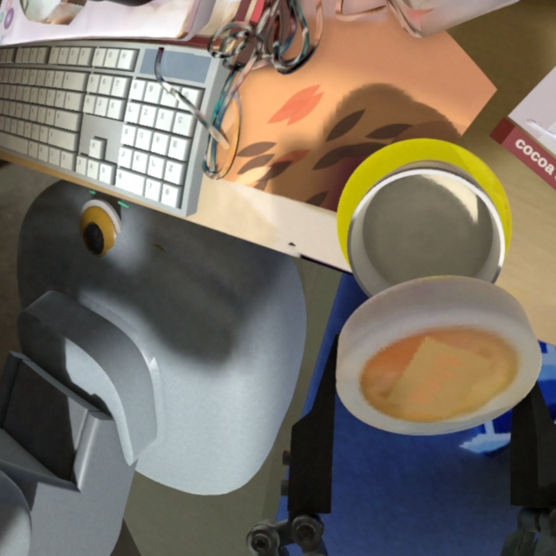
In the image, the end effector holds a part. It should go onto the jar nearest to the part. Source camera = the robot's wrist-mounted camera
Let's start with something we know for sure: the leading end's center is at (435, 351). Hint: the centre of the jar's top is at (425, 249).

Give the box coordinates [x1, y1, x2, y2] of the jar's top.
[347, 170, 503, 320]
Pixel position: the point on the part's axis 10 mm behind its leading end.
(439, 373)
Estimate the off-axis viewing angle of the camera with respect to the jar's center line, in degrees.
17°
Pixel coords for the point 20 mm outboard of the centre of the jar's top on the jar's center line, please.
(422, 266)
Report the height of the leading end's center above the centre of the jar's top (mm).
25.4 mm
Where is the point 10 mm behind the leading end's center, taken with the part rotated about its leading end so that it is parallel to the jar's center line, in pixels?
(435, 367)
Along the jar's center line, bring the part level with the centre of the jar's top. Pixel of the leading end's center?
(437, 319)
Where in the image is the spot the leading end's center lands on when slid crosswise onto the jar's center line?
(421, 272)
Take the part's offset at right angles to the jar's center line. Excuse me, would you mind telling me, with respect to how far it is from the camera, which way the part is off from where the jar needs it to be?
Too far from the camera
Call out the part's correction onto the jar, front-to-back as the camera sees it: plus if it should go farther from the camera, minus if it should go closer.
-29.4 mm
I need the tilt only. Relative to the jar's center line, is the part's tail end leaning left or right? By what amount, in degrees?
Right, 10°
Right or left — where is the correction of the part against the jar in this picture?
Left
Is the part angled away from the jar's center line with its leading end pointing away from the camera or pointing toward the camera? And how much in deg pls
Toward, 18°
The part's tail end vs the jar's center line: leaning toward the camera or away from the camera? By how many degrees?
Away, 18°
